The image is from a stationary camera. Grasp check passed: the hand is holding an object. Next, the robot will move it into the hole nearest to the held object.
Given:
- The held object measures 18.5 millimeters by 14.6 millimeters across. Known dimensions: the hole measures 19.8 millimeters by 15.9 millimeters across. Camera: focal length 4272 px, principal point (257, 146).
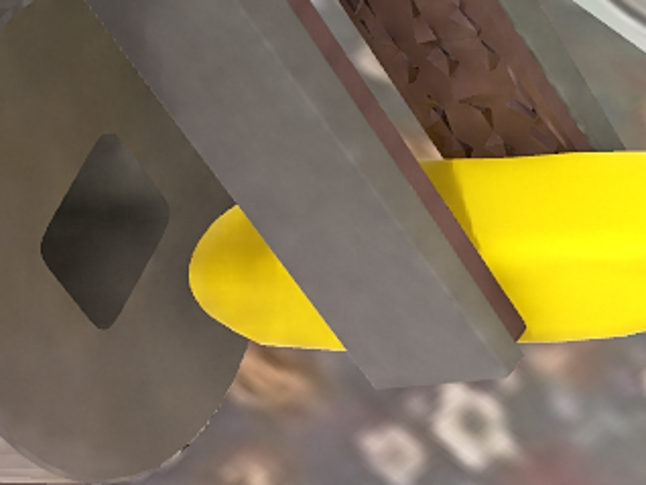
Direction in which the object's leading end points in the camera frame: [-0.71, 0.05, 0.71]
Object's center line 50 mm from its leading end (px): (558, 248)

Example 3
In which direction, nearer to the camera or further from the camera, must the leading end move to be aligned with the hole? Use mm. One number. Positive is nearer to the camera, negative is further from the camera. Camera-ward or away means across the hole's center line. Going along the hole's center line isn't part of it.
2.9

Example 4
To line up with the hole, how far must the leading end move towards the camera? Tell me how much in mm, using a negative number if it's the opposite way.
2.9

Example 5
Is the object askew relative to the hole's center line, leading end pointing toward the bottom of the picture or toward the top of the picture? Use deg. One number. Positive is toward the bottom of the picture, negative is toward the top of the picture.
1

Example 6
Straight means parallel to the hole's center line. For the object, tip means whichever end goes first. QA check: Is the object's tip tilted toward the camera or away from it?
The tip is tilted 5° away from the camera.

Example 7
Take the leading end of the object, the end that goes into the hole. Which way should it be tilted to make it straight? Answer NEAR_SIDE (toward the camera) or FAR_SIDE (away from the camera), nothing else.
NEAR_SIDE
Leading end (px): (227, 264)
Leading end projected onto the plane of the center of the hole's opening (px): (124, 267)
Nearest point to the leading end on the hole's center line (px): (209, 226)

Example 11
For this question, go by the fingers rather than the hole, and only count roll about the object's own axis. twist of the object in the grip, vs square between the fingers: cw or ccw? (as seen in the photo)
ccw

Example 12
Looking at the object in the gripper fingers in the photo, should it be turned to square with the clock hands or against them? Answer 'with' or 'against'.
with
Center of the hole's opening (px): (106, 230)

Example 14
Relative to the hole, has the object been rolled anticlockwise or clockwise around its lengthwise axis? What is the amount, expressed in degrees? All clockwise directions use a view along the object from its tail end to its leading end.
Clockwise, 6°

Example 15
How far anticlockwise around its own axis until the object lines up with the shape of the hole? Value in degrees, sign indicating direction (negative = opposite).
6
